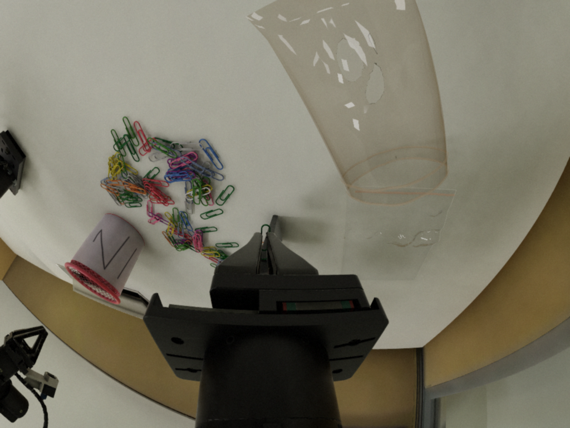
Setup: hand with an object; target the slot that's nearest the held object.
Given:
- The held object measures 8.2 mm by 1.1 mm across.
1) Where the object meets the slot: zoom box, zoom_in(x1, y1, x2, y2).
zoom_in(220, 200, 320, 300)
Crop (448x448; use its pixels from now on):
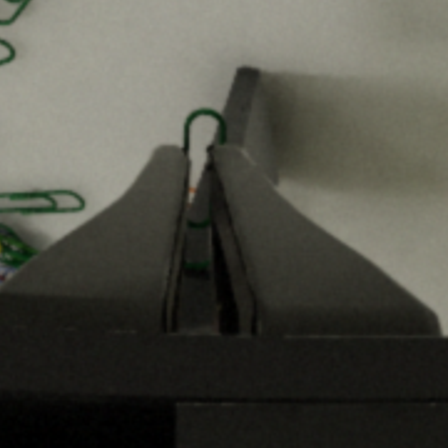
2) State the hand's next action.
Swing the object's tail end 16° left and 18° toward the camera, pivoting on its leading end. Twist it 14° clockwise, as seen from its tail end. Move the object 1.0 mm left. Then guide it straight in.
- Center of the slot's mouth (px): [190, 272]
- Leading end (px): [195, 268]
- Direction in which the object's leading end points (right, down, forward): [-0.08, 0.92, 0.39]
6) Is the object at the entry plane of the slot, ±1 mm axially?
Yes
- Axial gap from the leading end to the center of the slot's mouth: 0.5 mm
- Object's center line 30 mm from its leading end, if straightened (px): [163, 158]
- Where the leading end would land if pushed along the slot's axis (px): [195, 270]
